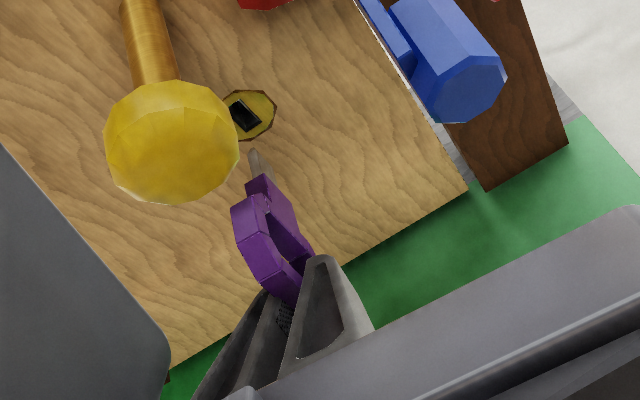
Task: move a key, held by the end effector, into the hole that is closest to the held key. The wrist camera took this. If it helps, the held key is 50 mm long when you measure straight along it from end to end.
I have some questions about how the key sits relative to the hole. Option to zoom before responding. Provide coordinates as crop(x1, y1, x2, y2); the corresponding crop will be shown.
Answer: crop(180, 90, 370, 280)
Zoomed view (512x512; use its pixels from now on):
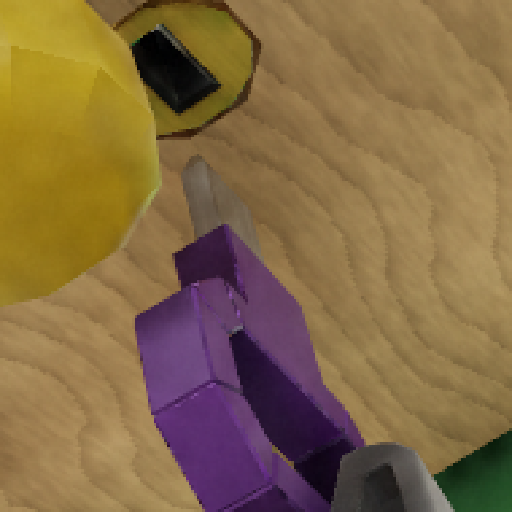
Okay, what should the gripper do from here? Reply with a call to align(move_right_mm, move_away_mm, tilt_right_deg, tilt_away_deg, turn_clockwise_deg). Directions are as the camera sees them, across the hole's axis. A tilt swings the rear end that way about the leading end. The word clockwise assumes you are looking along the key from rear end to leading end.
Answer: align(-0.3, 0.2, 4, 6, 0)
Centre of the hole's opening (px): (169, 71)
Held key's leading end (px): (211, 178)
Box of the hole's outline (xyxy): [123, 29, 214, 107]
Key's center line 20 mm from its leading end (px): (246, 313)
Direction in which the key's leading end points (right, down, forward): [-0.23, -0.68, 0.70]
